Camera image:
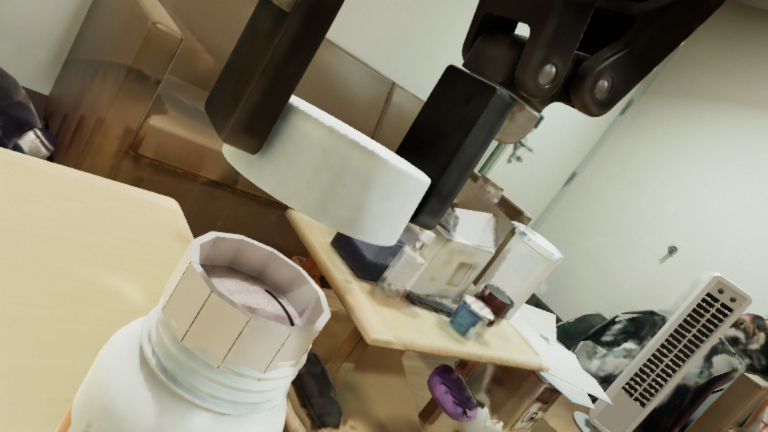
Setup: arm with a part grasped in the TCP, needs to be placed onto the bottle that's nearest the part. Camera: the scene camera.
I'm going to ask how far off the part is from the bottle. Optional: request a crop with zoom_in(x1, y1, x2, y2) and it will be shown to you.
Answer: zoom_in(100, 30, 480, 410)
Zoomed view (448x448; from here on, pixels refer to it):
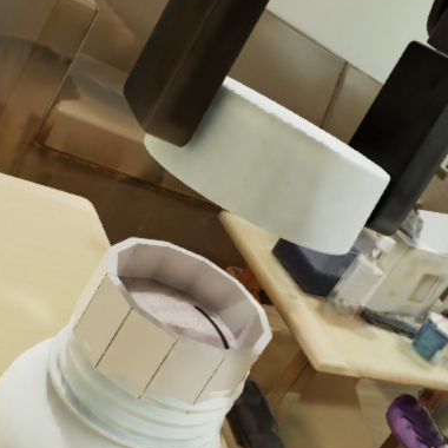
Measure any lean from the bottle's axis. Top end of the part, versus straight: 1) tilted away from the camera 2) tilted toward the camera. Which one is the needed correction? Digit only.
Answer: 2
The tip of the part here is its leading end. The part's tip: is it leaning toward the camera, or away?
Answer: toward
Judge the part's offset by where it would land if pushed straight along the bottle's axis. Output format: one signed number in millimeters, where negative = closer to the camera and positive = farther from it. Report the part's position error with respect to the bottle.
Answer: -2.3
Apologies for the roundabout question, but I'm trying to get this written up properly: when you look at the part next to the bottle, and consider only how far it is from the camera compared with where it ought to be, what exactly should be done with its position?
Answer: Move it farther from the camera
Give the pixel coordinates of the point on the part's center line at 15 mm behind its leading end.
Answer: x=287, y=126
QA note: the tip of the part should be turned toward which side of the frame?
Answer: Left
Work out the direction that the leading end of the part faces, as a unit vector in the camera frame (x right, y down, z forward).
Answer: [-0.50, 0.85, 0.16]
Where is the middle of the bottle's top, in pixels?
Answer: x=193, y=293
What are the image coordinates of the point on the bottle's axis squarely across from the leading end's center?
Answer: x=256, y=194
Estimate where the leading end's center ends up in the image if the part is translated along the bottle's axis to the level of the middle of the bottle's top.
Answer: x=185, y=295
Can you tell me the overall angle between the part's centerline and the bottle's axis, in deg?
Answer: 6°
